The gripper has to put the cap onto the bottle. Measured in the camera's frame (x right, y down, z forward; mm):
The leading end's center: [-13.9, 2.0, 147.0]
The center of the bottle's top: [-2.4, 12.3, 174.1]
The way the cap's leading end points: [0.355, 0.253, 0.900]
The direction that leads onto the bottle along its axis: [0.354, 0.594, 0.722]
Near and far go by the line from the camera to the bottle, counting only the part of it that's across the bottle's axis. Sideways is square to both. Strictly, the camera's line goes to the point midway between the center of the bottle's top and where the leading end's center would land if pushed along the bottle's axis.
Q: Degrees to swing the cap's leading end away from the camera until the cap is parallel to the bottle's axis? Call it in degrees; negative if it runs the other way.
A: -18.8

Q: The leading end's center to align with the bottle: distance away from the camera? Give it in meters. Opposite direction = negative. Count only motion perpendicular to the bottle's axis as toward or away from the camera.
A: 0.0076

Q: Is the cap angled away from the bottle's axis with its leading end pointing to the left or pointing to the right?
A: right

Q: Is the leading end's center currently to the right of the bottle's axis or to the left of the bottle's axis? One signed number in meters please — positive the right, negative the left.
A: -0.0054
